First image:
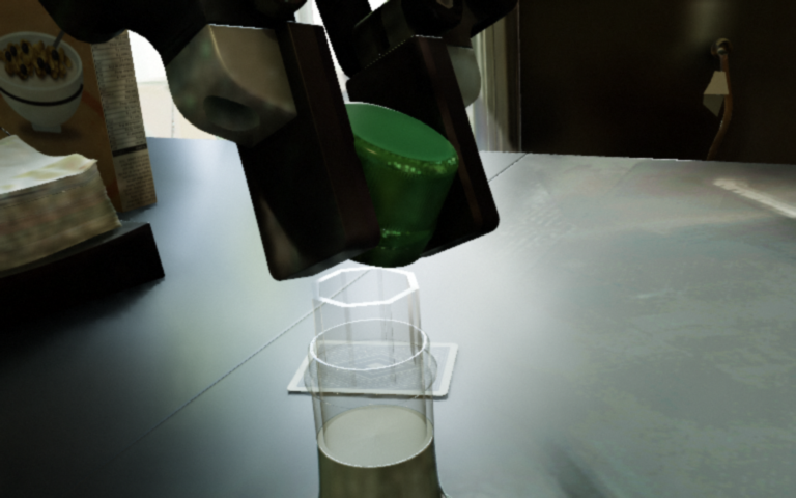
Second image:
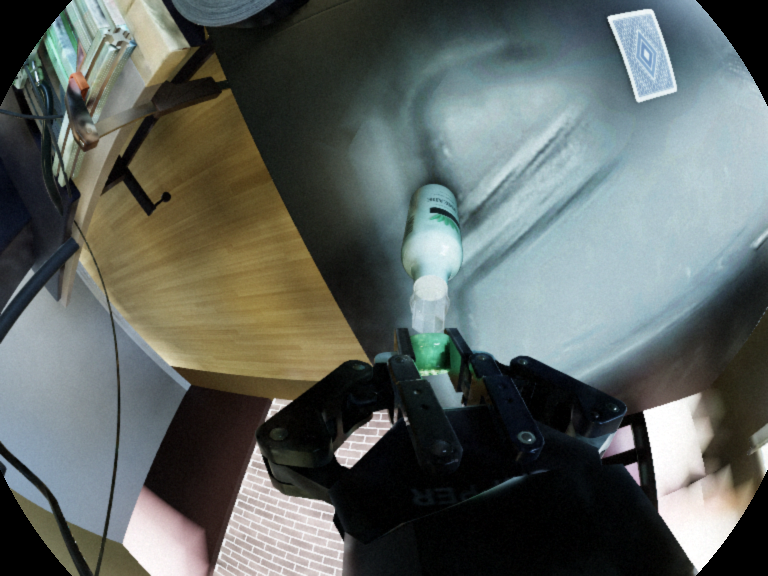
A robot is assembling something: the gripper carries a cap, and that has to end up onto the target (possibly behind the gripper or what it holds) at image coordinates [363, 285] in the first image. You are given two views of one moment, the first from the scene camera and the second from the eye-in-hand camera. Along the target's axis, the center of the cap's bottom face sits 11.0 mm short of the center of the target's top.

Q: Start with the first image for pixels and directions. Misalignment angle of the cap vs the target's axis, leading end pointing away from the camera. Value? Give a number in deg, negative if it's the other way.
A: 11

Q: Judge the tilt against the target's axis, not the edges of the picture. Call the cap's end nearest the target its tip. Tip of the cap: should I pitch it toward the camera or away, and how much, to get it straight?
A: Toward, 11°

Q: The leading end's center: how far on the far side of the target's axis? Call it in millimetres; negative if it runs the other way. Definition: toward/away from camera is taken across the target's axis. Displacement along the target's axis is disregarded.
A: 0.0

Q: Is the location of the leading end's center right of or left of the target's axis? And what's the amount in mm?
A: Left, 0.4 mm

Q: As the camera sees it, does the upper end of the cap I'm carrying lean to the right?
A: Yes
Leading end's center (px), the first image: (357, 228)
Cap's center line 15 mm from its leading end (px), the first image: (385, 155)
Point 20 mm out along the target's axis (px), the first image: (355, 180)
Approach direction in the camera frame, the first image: [0.06, 0.94, 0.33]
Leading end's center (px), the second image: (426, 338)
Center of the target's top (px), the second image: (428, 324)
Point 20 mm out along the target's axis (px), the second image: (426, 351)
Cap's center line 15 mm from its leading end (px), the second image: (428, 364)
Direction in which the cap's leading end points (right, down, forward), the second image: [-0.02, -0.91, 0.41]
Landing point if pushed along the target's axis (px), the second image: (427, 323)
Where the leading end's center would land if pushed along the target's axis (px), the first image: (361, 285)
